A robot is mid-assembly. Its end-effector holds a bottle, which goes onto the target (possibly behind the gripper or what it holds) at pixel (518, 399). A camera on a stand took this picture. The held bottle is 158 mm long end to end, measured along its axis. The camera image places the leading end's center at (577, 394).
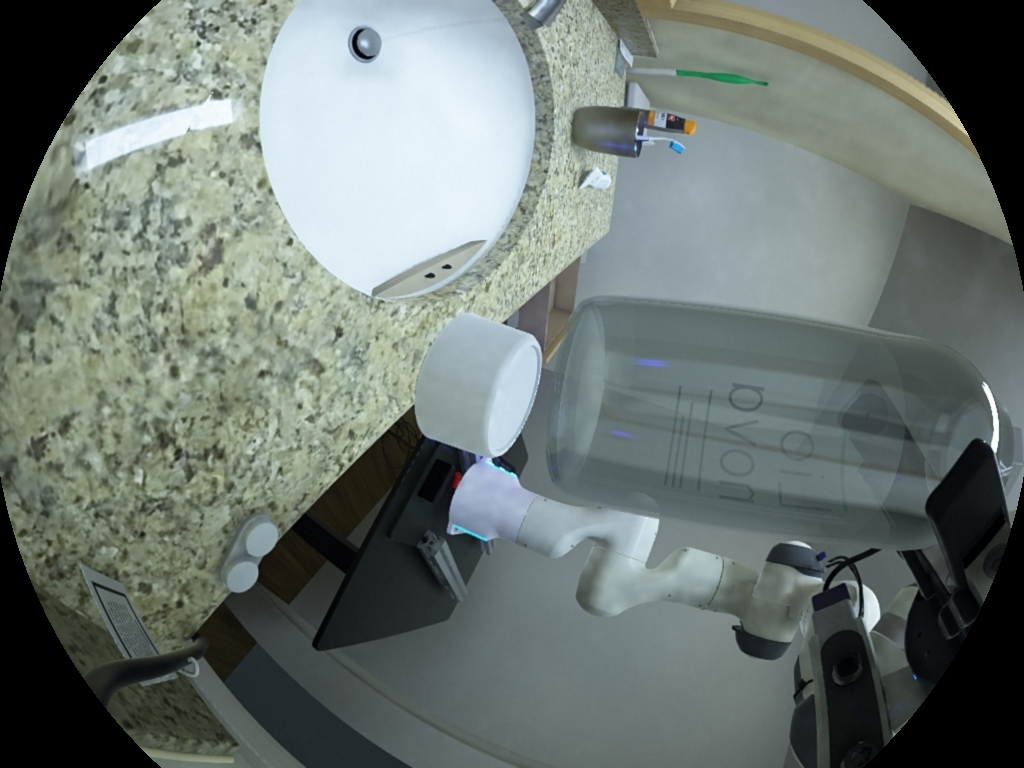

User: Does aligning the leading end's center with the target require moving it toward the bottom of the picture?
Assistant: yes
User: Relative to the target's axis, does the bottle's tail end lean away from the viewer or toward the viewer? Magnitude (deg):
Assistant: toward, 5°
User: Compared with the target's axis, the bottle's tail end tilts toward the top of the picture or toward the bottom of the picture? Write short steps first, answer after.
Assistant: Leading end at (577, 394)
50 mm back along its center line: (756, 421)
If it were straight, that would be at (744, 450)
The difference has a component of 30.2 px toward the top of the picture
At about 3.76 px/mm, that's 30.2 / 3.76 = 8.0 mm
Its tail end leans asin(8.0 / 50) = 9° that way, so its leading end points toward the bottom of the picture
Answer: up
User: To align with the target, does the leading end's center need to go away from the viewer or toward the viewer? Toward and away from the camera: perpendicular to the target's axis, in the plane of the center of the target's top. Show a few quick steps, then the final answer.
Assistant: Leading end at (577, 394), target at (518, 399)
Gap along the axis ≈ 12.8 mm
Pushed straight on, it lands at (535, 381)
Its miss has a component of 10.6 px away from the viewer
Scale that way ≈ 1.04 px/mm
Offset = 10.6 / 1.04 = 10.2 mm
Answer: toward
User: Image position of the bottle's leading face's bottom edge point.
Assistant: (560, 490)
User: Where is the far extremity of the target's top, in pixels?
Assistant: (534, 402)
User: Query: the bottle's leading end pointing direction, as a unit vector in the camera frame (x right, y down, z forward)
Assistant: [-0.90, -0.13, 0.41]
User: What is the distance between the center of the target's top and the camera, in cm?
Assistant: 9.3 cm
